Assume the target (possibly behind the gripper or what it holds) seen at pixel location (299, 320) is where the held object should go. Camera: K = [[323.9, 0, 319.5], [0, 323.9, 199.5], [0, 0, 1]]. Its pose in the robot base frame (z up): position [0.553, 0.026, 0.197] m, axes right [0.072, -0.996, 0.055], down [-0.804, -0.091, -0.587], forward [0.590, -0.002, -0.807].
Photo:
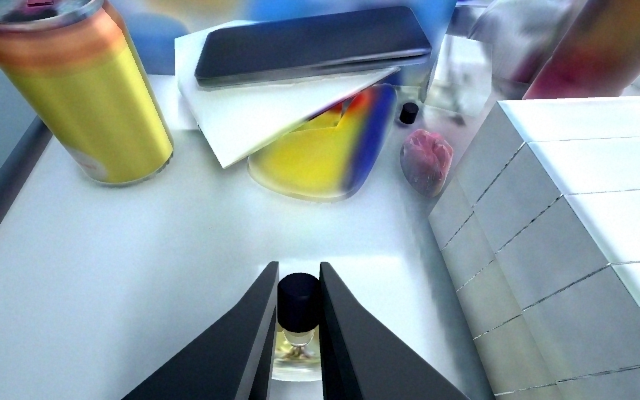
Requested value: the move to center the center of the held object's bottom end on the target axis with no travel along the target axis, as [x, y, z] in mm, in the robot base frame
[0.7, 0.1, 0.0]

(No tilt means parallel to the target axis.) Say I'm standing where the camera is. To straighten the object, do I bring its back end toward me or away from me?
Toward

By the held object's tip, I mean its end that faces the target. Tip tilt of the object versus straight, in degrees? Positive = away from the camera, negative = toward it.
-33°

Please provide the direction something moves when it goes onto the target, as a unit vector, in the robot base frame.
[0.00, 0.00, -1.00]

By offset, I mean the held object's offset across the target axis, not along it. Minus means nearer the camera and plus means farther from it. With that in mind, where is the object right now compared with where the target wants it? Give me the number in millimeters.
-0.7 mm

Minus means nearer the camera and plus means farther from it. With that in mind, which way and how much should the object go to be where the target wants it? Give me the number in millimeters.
+0.7 mm

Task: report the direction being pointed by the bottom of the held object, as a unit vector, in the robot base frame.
[-0.54, -0.04, -0.84]
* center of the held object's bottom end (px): [299, 317]
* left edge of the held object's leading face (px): [277, 317]
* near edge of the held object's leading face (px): [299, 334]
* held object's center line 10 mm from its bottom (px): [299, 293]
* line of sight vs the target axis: 16°
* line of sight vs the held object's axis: 49°
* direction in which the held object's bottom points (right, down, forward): [-0.05, 0.93, 0.36]
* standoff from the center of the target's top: 5.1 mm
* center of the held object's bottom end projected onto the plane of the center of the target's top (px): [299, 322]
